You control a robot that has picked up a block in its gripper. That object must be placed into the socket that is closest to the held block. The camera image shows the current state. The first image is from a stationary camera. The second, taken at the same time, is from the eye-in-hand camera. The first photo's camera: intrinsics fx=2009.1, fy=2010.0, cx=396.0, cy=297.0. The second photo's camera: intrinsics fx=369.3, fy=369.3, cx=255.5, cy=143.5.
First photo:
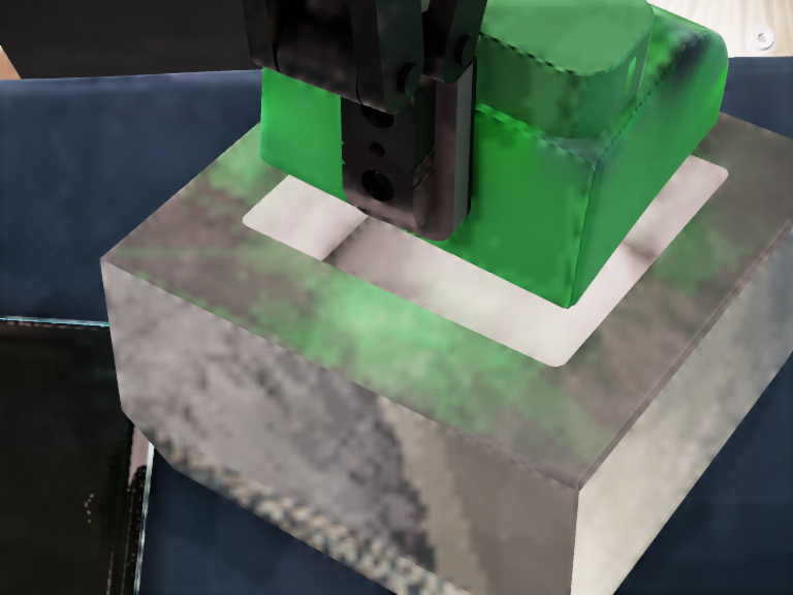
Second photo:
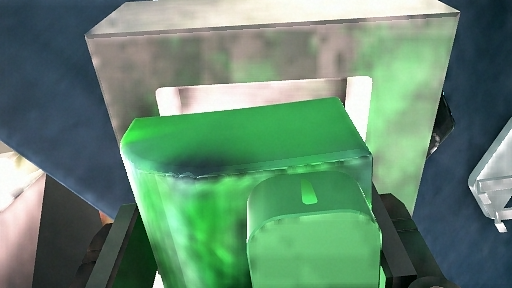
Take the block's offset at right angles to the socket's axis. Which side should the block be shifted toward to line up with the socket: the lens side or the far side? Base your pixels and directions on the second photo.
the lens side
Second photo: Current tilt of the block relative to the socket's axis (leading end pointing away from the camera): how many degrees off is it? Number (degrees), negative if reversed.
6
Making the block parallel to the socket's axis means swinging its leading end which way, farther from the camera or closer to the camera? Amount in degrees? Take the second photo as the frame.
6° closer
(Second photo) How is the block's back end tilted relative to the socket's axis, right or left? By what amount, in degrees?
0°
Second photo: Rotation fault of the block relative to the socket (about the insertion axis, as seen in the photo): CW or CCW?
CCW
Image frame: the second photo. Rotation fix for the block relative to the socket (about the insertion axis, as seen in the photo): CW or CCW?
CW
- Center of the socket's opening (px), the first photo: [487, 195]
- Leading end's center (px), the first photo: [491, 140]
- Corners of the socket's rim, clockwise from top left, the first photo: [235, 221], [426, 50], [732, 171], [559, 370]
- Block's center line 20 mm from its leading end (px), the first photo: [503, 60]
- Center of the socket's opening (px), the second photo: [267, 176]
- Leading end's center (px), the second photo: [248, 199]
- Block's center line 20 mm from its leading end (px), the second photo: [248, 239]
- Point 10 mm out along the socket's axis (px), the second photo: [268, 195]
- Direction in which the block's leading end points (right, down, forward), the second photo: [-0.01, -0.45, 0.89]
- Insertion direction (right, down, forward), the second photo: [-0.01, -0.54, 0.84]
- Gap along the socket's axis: 7.2 mm
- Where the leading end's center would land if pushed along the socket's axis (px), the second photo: [248, 185]
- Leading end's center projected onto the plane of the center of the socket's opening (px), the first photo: [490, 170]
